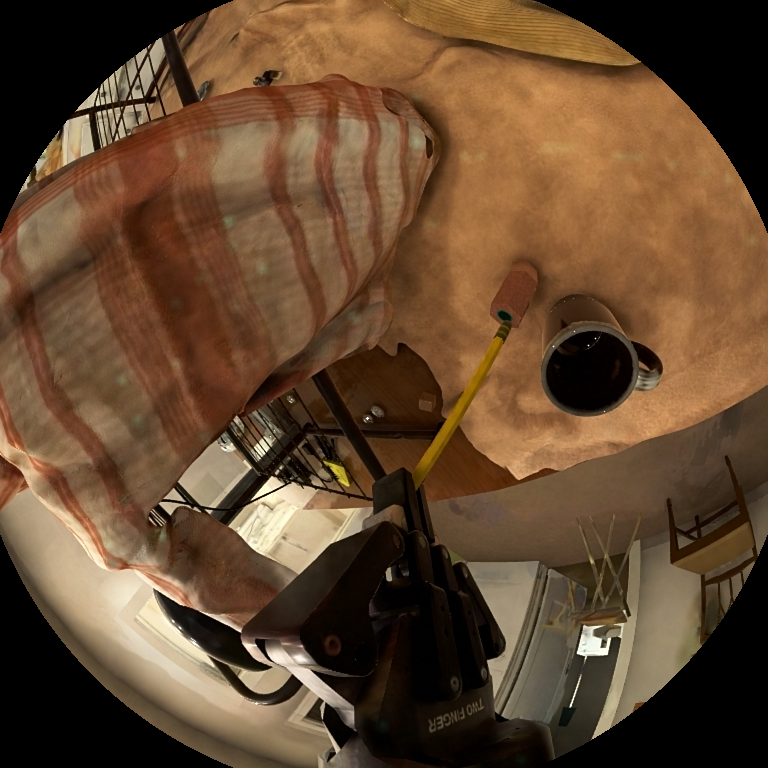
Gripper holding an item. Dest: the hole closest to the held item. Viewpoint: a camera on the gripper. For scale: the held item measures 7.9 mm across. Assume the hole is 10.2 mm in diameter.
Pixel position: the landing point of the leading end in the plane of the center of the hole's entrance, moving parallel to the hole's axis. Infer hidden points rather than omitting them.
[513, 312]
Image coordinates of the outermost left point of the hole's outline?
[498, 312]
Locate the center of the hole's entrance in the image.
[504, 316]
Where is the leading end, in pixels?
[508, 322]
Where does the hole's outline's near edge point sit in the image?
[506, 312]
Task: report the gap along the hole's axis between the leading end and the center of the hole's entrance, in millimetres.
10
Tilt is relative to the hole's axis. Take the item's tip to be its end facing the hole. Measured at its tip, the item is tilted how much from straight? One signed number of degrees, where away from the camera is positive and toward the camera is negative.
+9°
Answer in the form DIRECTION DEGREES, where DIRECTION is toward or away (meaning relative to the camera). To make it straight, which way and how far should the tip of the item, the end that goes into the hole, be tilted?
toward 9
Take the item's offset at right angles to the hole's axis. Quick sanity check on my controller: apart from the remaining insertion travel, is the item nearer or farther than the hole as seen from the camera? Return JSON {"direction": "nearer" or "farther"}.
{"direction": "nearer"}
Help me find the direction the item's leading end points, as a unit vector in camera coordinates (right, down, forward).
[0.57, -0.76, 0.32]
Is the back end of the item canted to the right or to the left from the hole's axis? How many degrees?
0°
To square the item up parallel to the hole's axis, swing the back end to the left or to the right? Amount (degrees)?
0°
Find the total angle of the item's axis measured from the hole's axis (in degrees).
9
